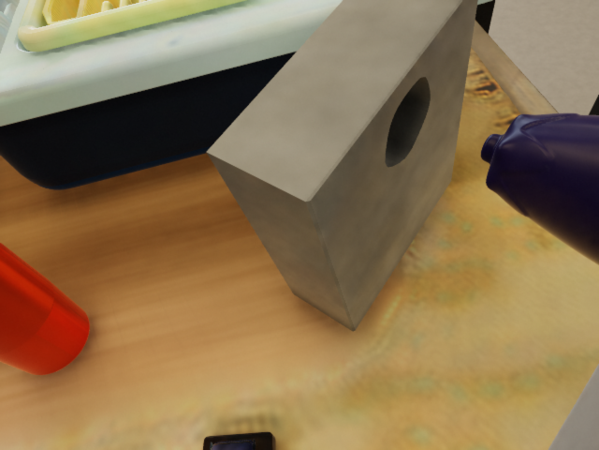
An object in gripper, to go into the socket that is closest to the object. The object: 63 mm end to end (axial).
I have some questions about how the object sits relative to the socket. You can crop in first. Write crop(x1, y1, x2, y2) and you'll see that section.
crop(239, 0, 599, 360)
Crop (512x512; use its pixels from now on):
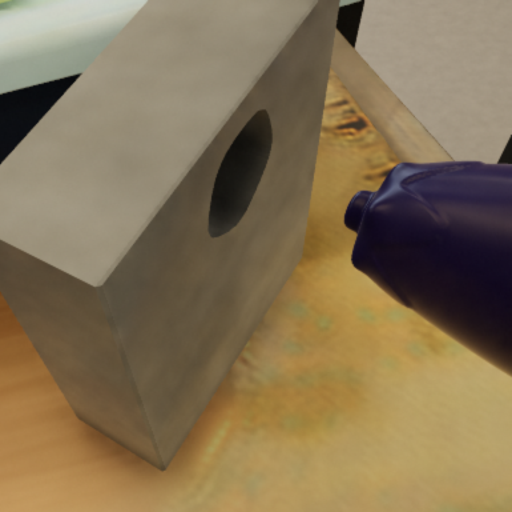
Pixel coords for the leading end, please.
(348, 206)
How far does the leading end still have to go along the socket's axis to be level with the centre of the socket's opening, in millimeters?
21.5 mm
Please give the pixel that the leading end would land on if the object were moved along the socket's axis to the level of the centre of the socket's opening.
(241, 169)
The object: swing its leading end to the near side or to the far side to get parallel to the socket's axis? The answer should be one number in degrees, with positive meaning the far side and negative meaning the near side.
-3
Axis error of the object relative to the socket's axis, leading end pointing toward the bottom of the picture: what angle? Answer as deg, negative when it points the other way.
1
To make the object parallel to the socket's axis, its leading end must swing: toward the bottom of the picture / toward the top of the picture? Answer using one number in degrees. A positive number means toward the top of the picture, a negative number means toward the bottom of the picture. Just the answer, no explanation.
1
